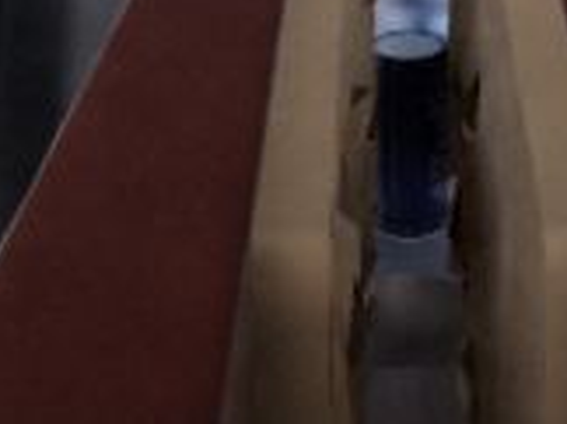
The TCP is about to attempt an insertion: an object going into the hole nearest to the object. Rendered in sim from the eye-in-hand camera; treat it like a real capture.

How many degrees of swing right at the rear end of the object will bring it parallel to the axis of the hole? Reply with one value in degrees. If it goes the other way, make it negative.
+0.9
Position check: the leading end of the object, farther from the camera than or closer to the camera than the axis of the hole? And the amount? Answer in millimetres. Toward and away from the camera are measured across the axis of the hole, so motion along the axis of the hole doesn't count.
Farther, 4 mm
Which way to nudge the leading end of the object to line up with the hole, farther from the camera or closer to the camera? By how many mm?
Closer, 4 mm
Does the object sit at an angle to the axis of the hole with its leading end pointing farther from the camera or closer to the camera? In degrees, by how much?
Closer, 1.8°
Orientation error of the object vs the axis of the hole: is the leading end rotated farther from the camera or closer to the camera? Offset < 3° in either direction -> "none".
none
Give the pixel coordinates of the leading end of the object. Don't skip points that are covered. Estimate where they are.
(409, 222)
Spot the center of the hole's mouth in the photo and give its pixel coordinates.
(406, 319)
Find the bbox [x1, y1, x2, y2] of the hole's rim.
[326, 272, 485, 371]
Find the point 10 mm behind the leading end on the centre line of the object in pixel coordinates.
(408, 60)
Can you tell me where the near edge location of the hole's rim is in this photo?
(405, 372)
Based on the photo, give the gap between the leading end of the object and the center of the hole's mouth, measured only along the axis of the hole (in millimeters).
3 mm
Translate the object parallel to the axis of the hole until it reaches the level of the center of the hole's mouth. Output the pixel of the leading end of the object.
(409, 274)
